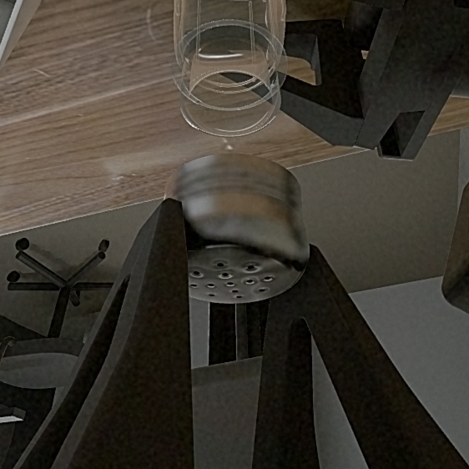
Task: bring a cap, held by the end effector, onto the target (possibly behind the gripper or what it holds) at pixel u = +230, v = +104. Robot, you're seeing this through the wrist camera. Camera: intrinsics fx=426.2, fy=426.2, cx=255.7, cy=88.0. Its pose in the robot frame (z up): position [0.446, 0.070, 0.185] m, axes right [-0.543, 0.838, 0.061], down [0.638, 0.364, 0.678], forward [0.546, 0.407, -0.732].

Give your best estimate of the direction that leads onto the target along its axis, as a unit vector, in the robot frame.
[0.00, 0.00, -1.00]
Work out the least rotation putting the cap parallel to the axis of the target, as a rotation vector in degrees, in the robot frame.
[-3, -1, 0]
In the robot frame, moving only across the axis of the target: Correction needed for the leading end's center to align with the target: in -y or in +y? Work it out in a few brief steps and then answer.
Move right ≈ -0.1 mm, along [-0.52, 0.85, 0.00]
Move away from the camera ≈ -1.8 mm, along [0.85, 0.52, 0.00]
y: -0.1 × 0.85 + -1.8 × 0.52 = -1.0 mm
=> -y
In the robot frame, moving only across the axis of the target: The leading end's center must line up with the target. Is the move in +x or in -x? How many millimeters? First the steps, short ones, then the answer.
Move right ≈ -0.1 mm, along [-0.52, 0.85, 0.00]
Move away from the camera ≈ -1.8 mm, along [0.85, 0.52, 0.00]
x: -0.1 × -0.52 + -1.8 × 0.85 = -1.5 mm
=> -x, 1.5 mm
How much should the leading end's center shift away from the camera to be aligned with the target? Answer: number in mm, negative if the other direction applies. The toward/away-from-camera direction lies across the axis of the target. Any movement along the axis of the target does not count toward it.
-1.8
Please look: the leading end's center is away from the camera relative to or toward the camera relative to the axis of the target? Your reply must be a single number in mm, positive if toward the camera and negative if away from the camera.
-1.8
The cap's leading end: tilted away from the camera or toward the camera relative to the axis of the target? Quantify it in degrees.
0 degrees
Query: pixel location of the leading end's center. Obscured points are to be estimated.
(233, 195)
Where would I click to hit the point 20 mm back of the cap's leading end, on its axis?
(230, 277)
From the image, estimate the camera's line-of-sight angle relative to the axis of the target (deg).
45 degrees
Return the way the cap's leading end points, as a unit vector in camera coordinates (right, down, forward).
[-0.01, -0.67, 0.74]
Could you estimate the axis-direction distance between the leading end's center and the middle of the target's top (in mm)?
30.1 mm
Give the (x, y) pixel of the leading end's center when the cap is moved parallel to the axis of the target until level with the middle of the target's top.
(231, 108)
